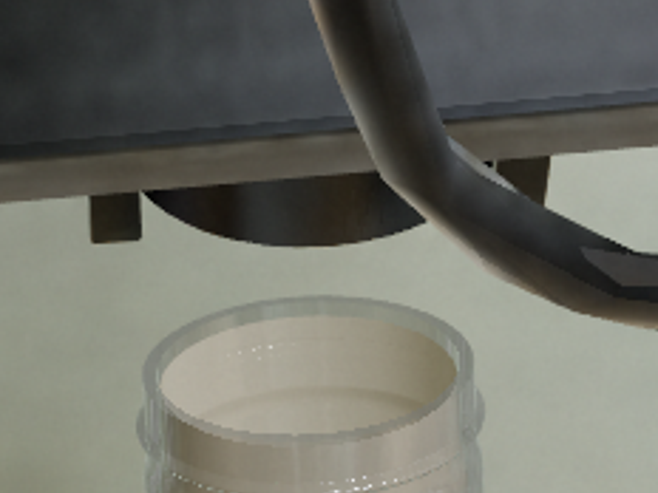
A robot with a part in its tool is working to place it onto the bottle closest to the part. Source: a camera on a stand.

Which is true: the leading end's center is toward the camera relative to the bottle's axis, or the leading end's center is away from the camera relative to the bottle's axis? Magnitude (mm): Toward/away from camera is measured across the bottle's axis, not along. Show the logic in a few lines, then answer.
Leading end at (312, 140), bottle at (307, 366)
Gap along the axis ≈ 34.0 mm
Pushed straight on, it lands at (323, 367)
Its miss has a component of 1.7 px toward the camera
Scale that way ≈ 3.19 px/mm
Offset = 1.7 / 3.19 = 0.5 mm
=> Toward, 0.5 mm
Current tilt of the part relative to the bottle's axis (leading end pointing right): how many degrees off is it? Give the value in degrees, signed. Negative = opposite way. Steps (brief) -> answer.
Leading end at (312, 140)
10 mm back along its center line: (309, 78)
If it were straight, that would be at (308, 71)
The difference has a component of 0.4 px right
At about 7.51 px/mm, that's 0.4 / 7.51 = 0.1 mm
Its rear end leans asin(0.1 / 10) = 1° that way, so its leading end points left
=> -1
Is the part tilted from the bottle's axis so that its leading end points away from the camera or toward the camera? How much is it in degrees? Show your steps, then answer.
Leading end at (312, 140)
10 mm back along its center line: (309, 78)
If it were straight, that would be at (308, 71)
The difference has a component of 5.3 px toward the camera
At about 2.94 px/mm, that's 5.3 / 2.94 = 1.8 mm
Its rear end leans asin(1.8 / 10) = 10° that way, so its leading end points away from the camera
=> Away, 10°
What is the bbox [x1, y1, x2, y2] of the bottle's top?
[141, 295, 473, 441]
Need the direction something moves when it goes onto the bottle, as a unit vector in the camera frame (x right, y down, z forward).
[0.04, 0.89, 0.45]
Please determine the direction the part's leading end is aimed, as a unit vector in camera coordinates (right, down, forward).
[0.03, 0.80, 0.60]
